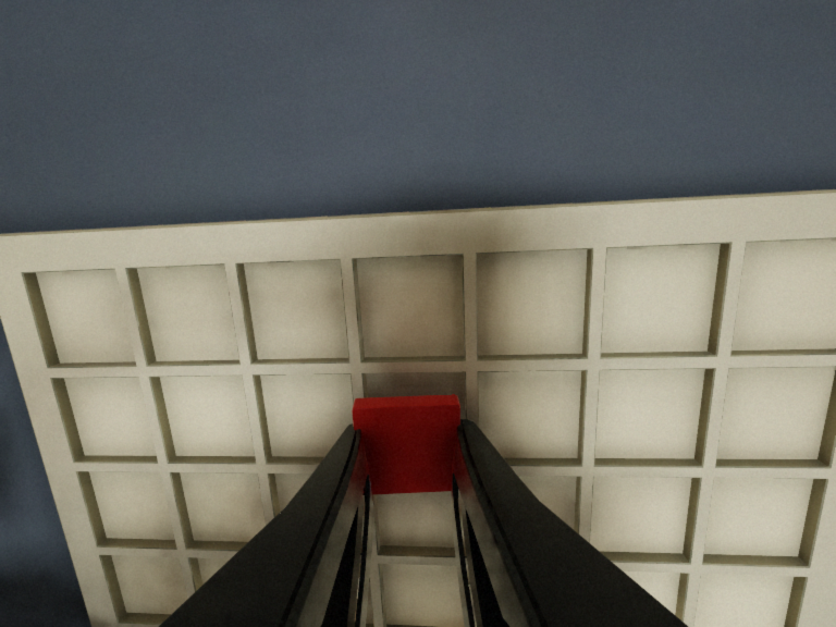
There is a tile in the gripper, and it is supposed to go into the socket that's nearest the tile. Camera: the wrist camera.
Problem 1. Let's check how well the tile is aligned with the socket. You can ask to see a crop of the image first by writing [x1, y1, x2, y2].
[300, 340, 520, 560]
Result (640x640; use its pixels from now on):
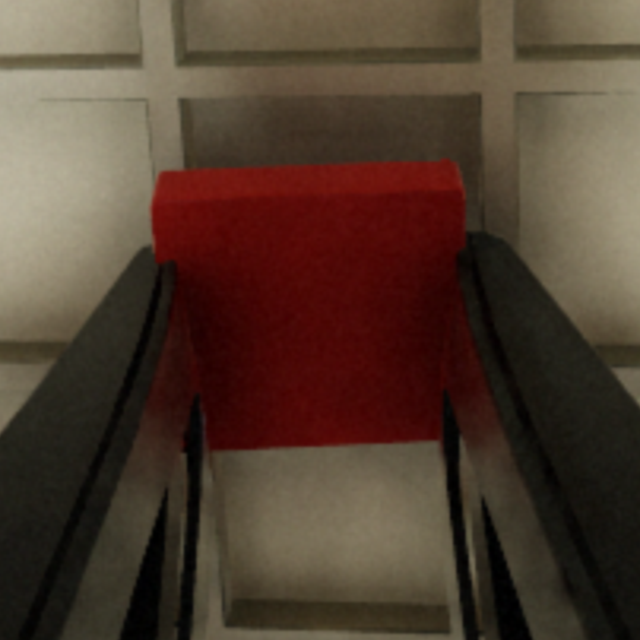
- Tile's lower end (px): (311, 290)
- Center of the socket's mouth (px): (335, 234)
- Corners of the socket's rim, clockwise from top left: (180, 99), (480, 95), (485, 366), (202, 363)
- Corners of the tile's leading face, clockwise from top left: (155, 168), (458, 156), (454, 401), (175, 414)
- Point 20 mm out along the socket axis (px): (311, 368)
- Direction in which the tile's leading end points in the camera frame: [-0.04, -0.32, 0.95]
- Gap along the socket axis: 5.2 mm
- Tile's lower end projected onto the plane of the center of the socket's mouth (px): (318, 259)
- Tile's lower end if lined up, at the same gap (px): (330, 264)
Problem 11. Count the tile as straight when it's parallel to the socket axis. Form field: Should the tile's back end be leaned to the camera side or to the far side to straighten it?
The back end should be leaned 4° to the camera side.
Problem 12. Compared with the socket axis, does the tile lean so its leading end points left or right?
Left
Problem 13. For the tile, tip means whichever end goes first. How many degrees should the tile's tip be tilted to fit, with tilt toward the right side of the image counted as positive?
8°
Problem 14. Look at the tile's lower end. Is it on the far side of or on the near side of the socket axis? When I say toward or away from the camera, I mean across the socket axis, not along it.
Far side
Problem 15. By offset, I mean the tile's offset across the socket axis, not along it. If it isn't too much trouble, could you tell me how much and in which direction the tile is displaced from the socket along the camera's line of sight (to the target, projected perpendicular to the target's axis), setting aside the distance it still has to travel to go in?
2.8 mm away from the camera
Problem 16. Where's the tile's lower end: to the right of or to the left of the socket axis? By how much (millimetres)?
1.1 mm left
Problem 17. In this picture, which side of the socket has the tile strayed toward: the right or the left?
It has strayed toward the left.
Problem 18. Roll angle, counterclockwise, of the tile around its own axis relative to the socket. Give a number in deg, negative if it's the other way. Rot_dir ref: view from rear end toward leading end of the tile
-2
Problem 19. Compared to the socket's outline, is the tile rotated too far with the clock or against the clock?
with
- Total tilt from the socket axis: 9 degrees
